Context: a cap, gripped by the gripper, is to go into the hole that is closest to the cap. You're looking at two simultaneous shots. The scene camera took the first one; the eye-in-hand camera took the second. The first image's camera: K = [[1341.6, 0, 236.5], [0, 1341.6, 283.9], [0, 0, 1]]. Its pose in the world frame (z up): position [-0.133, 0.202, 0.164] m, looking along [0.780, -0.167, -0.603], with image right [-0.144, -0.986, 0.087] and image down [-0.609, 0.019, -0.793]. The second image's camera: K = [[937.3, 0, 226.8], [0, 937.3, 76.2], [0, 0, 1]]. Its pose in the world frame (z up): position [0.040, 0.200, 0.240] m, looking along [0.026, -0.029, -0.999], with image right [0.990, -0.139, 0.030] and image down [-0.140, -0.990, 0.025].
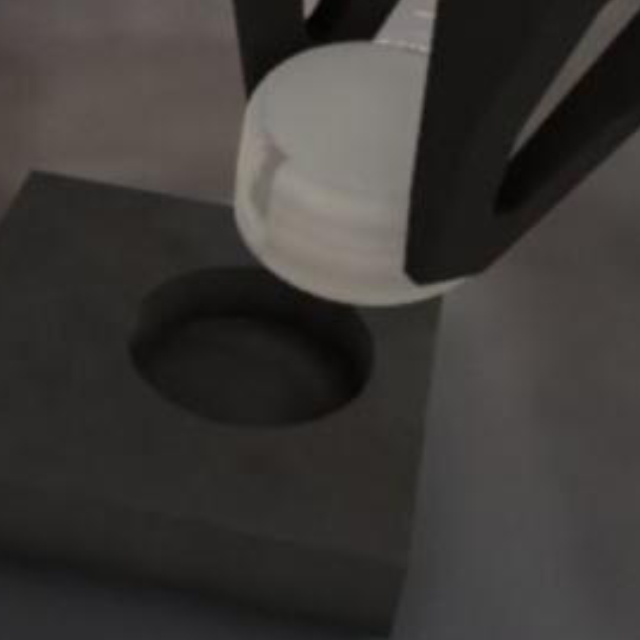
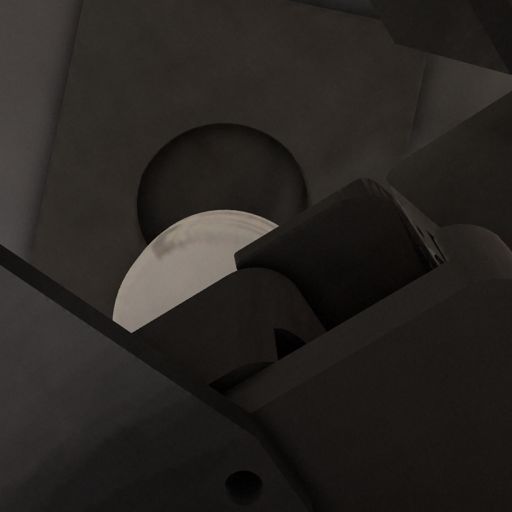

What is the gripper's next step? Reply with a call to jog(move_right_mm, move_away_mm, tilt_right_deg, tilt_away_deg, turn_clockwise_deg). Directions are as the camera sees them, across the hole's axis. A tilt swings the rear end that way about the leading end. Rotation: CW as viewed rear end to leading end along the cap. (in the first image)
jog(-15.4, -2.0, 2, 10, 0)
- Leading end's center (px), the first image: (364, 213)
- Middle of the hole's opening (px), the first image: (251, 340)
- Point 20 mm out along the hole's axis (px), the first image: (262, 246)
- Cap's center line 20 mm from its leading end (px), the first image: (378, 117)
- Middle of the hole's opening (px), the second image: (223, 212)
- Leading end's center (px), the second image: (227, 308)
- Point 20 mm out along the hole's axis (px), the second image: (226, 228)
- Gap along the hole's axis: 27.8 mm
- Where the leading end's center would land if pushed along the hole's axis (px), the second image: (223, 277)
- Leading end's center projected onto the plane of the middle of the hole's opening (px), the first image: (340, 346)
